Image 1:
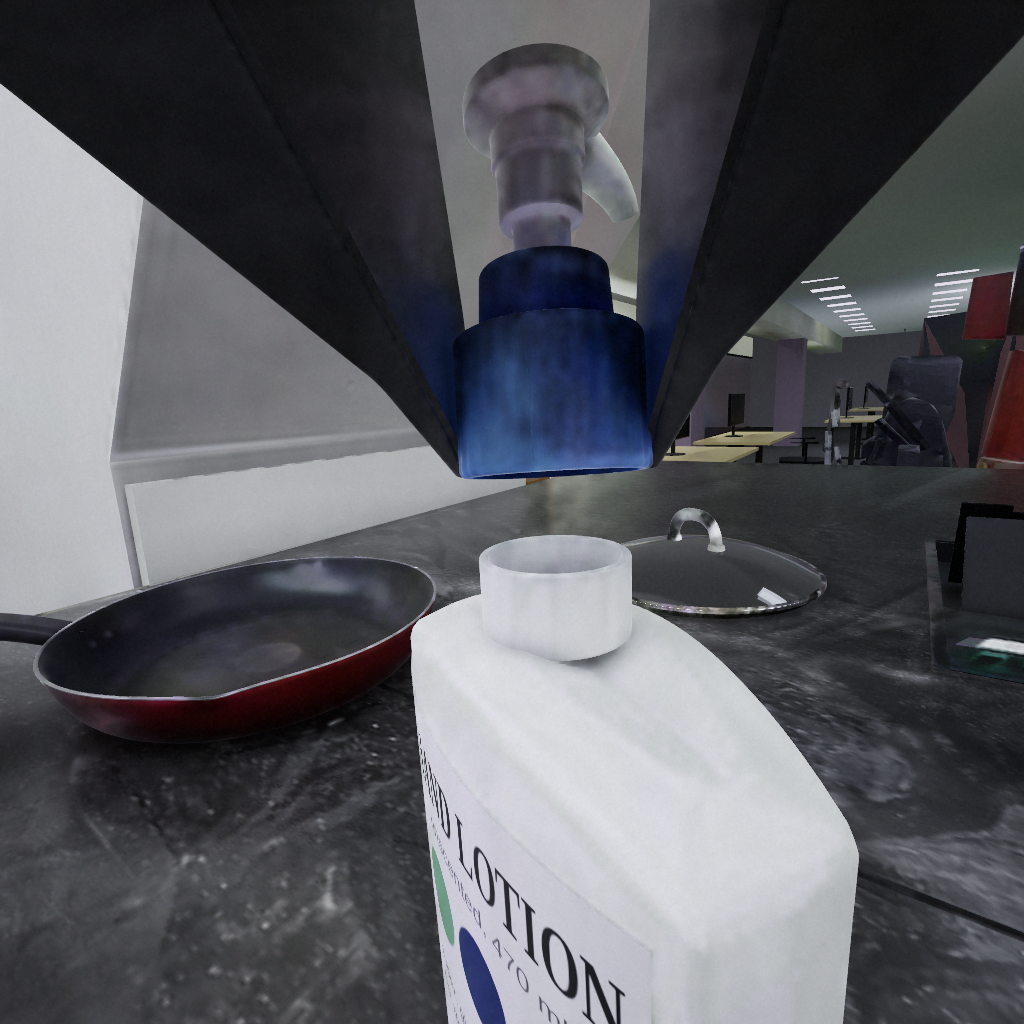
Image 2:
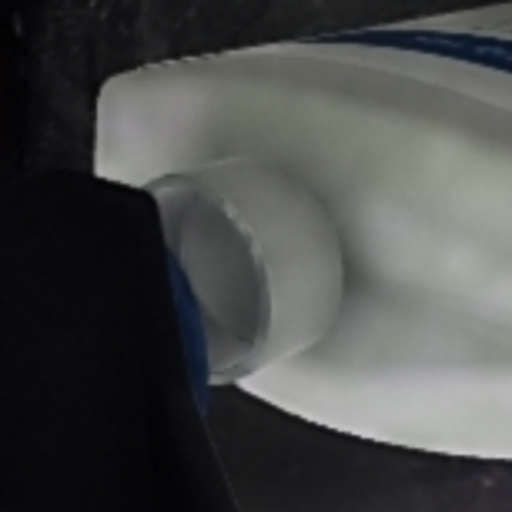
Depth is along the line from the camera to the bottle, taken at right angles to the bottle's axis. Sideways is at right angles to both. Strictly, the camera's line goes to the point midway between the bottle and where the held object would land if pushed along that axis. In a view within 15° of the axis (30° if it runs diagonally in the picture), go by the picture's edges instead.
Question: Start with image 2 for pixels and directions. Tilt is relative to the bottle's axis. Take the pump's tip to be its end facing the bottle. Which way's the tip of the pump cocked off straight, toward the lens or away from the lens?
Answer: Toward

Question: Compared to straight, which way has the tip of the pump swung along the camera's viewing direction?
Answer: Toward the camera

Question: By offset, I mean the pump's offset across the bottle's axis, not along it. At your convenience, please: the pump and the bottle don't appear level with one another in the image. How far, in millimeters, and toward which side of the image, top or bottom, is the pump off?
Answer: Toward the bottom, 4.5 mm

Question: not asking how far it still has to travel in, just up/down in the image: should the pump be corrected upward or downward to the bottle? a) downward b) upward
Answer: b

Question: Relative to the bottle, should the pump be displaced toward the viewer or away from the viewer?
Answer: Away from the viewer

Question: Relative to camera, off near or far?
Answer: Near

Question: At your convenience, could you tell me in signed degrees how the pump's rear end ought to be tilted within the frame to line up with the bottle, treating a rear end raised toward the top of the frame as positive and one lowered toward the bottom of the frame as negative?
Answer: -8°

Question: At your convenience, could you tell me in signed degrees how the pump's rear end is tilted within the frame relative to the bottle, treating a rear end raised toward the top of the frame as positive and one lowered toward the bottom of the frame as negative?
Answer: +8°
